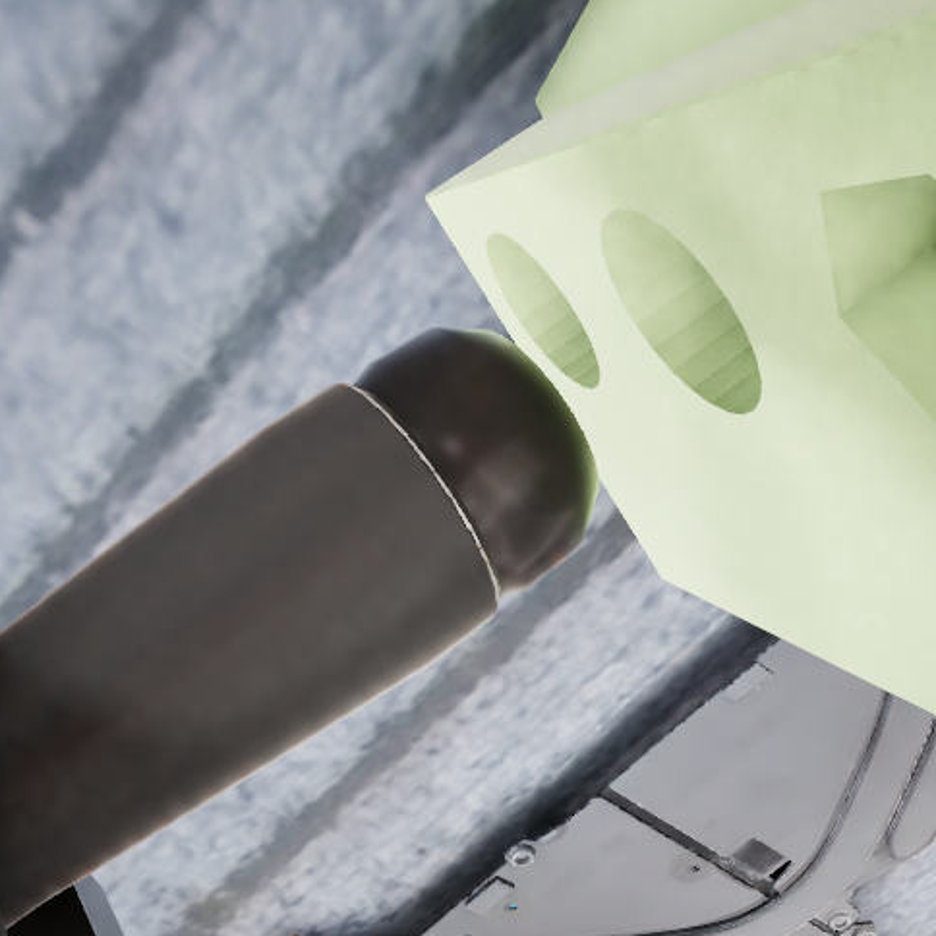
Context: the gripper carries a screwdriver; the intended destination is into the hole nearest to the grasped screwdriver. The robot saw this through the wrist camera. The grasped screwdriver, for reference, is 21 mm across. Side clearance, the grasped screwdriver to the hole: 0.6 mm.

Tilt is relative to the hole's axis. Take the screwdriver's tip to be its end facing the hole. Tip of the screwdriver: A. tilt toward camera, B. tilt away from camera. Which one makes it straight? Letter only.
A
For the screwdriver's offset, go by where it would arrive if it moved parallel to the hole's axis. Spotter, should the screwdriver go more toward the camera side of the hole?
No
